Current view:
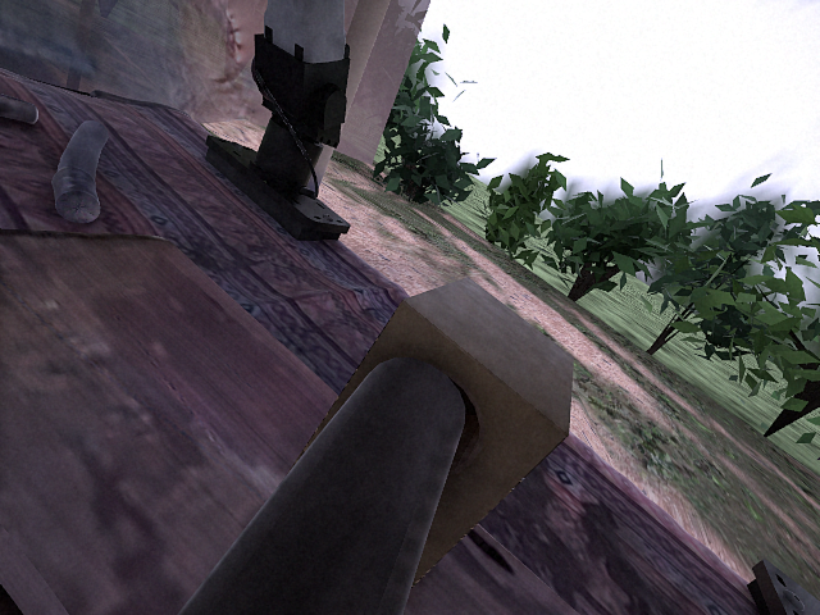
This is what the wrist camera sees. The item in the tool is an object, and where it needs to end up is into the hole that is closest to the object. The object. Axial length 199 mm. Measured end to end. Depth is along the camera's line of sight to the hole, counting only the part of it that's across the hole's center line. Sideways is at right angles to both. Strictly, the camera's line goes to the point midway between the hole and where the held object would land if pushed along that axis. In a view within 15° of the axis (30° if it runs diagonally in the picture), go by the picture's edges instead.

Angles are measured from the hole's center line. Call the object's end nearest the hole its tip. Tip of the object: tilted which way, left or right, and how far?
11.0° to the left
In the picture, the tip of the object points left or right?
left
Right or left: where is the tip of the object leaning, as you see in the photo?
left
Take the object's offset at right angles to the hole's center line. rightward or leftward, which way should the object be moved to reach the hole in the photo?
rightward
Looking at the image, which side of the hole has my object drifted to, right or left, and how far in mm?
Left, 4.4 mm
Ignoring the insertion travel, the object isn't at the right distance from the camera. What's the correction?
Move it farther from the camera.
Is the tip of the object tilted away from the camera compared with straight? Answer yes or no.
no
